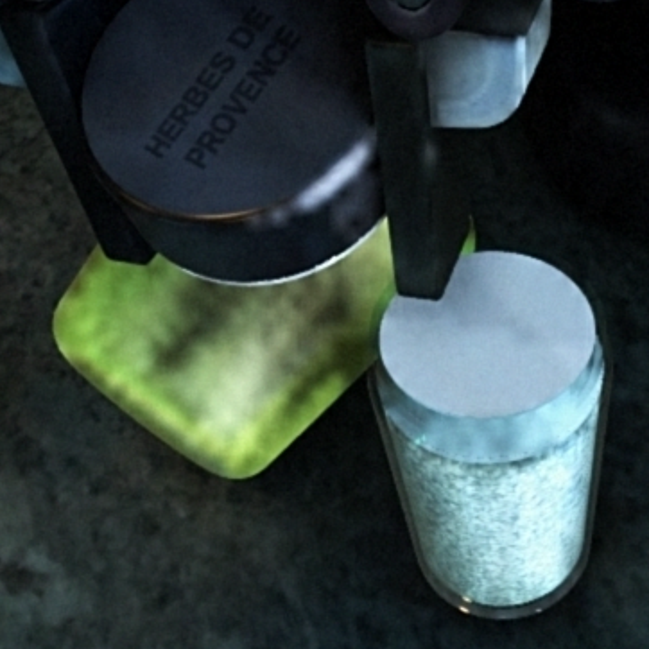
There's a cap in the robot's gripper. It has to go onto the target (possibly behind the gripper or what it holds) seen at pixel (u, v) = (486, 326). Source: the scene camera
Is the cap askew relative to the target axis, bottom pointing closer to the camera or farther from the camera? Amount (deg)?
farther, 12 degrees
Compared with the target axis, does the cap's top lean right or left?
left
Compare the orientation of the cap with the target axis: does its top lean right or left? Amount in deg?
left, 5 degrees
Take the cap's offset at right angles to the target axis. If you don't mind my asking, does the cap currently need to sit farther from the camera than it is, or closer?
closer
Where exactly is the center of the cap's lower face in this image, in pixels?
[269, 151]
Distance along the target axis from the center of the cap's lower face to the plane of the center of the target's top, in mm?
25.9 mm
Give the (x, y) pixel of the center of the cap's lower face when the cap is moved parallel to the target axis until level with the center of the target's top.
[312, 276]
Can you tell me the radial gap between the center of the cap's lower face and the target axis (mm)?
33.3 mm
